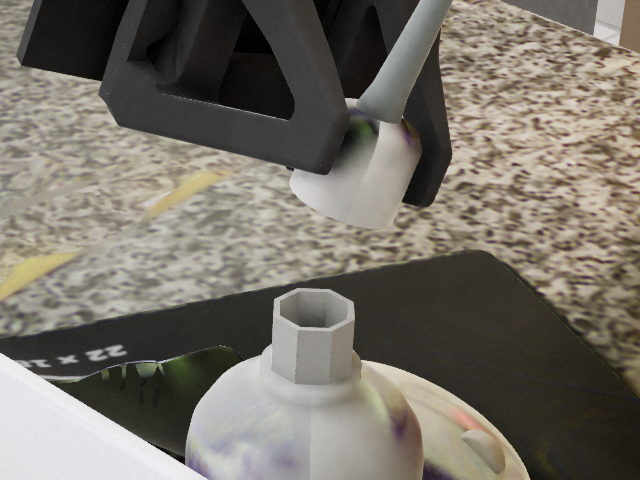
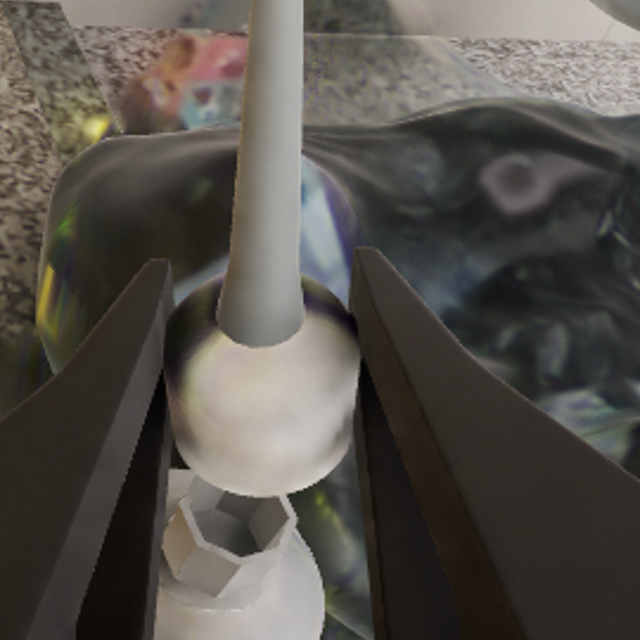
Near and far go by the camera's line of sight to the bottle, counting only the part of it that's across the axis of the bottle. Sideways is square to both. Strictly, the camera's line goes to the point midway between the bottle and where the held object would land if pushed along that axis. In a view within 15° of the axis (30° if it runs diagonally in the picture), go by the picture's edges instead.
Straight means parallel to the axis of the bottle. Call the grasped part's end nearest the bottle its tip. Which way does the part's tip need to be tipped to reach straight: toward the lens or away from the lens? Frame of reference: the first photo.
Away from the lens, by 8°.
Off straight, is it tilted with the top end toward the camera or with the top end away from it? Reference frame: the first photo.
Top away
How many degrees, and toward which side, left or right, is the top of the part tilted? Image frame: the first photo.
17 degrees, right
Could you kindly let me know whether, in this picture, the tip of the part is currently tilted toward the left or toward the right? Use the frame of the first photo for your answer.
The tip is tilted toward the left.
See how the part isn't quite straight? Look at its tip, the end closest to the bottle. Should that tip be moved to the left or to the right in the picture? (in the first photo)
Right
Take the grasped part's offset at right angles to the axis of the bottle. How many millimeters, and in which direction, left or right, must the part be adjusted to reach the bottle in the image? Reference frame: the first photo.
4.6 mm, left
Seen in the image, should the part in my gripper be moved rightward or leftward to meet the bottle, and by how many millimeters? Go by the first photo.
Leftward, 4.6 mm
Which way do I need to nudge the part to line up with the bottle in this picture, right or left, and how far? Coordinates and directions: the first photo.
Left, 4.6 mm
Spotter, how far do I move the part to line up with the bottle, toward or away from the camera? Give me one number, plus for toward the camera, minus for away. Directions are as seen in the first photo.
+2.3 mm
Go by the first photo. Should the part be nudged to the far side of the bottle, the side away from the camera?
No
